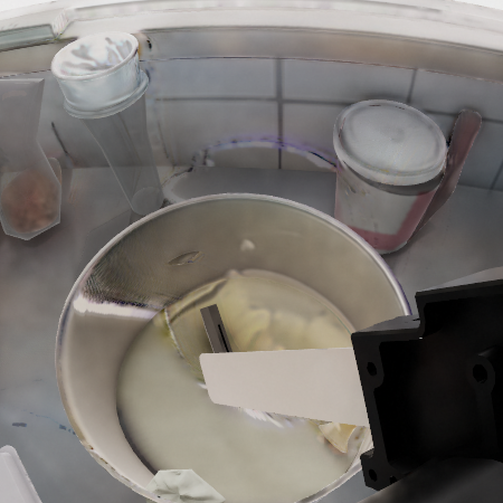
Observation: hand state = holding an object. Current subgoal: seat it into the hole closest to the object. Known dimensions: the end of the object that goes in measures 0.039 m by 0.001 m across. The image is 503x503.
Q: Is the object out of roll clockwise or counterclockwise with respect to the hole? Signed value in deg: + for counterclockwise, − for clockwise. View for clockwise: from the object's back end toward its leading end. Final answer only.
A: -3
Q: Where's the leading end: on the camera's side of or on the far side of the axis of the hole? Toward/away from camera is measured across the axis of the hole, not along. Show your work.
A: Leading end at [204, 378], hole at [226, 348]
Gap along the axis ≈ 8.2 mm
Pushed straight in, it lands at [200, 378]
Its miss has a component of 28.9 px towards the camera
Scale that way ≈ 1.14 px/mm
Offset = 28.9 / 1.14 = 25.4 mm
Answer: Camera's side
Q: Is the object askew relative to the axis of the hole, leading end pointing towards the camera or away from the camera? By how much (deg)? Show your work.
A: If it were straight, the object would be seen about 25° from end-on
It's seen about 24° from end-on
Its back end leans 25 - 24 = 1° towards the camera, so its leading end points away from the camera
Answer: 1° away
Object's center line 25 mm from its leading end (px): [219, 379]
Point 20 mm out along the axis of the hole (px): [238, 346]
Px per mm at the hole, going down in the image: 1.2
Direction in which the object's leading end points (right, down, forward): [-0.44, 0.05, 0.90]
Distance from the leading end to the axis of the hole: 33.6 mm
